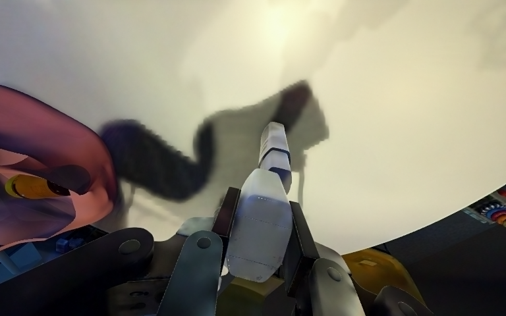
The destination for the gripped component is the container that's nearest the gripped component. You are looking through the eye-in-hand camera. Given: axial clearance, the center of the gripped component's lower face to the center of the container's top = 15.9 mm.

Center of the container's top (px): (274, 188)
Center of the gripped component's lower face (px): (259, 199)
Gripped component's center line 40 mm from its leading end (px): (258, 236)
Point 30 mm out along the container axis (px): (275, 218)
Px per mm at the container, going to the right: 1.2
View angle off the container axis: 41.5 deg
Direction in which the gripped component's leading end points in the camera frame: [0.05, -0.21, 0.98]
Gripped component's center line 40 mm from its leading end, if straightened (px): (255, 254)
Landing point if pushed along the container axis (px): (260, 184)
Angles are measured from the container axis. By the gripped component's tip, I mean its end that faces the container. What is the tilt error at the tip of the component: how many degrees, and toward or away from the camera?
18.9° away from the camera
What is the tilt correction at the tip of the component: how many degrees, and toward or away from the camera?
18.9° toward the camera
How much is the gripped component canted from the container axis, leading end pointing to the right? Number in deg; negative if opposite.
-2.4
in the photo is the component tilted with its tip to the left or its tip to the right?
left
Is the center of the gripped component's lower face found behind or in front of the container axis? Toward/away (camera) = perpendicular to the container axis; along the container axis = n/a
In front
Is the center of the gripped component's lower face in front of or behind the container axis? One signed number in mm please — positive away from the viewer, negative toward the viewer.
-3.0
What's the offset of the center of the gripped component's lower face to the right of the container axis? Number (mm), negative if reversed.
-11.3
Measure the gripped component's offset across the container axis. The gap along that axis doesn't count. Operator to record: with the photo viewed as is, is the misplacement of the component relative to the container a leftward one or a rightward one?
Leftward
